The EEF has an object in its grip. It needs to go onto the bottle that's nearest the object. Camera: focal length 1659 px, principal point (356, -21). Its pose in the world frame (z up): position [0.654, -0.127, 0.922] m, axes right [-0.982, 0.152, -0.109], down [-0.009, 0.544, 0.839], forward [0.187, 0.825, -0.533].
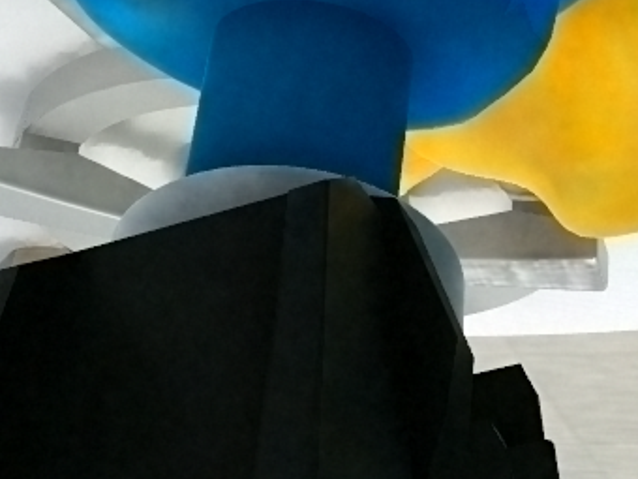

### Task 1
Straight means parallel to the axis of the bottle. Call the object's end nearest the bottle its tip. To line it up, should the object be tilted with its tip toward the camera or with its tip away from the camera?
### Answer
Tilt it 11° with its tip toward the camera.
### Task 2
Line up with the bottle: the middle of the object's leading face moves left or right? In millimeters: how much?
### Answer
0 mm
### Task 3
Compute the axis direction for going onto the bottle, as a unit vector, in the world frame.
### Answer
[0.00, 0.00, -1.00]
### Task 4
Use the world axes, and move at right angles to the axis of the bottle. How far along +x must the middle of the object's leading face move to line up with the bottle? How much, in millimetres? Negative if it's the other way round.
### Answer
0
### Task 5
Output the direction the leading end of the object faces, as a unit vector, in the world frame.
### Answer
[0.06, 0.19, -0.98]
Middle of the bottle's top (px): (290, 201)
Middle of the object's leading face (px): (286, 270)
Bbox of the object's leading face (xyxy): [108, 160, 464, 364]
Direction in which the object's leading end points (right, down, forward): [0.07, -0.72, 0.69]
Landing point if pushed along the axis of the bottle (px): (296, 202)
